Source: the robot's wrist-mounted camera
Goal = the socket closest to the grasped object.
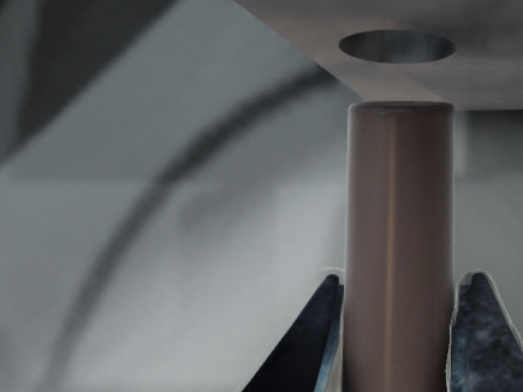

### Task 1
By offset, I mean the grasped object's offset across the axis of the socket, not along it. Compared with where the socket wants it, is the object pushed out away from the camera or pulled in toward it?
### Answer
Pulled in
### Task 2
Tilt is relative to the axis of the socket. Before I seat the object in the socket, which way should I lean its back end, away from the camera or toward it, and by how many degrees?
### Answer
Toward the camera, by 10.9 degrees.
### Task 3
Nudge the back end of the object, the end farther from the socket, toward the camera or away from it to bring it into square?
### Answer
Toward the camera
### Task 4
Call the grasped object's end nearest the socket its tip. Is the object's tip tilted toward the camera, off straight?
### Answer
Yes.
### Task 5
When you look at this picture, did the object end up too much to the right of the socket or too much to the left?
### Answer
right
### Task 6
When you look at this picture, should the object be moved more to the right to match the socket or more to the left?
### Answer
left
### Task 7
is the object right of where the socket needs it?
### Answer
yes
